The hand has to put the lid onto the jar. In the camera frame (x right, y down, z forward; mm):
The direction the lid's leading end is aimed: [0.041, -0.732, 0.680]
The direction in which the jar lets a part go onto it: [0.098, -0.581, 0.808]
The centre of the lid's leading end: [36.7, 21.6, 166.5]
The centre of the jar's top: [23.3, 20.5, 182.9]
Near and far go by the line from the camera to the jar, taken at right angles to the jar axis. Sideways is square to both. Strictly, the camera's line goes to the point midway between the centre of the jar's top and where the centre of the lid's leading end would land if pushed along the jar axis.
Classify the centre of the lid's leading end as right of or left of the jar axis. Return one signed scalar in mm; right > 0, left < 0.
15.8
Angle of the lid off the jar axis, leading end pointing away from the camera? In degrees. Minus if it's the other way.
-11.8
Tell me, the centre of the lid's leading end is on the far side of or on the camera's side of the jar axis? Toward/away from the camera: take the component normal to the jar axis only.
Camera's side
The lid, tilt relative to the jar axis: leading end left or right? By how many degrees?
Left, 1.5°
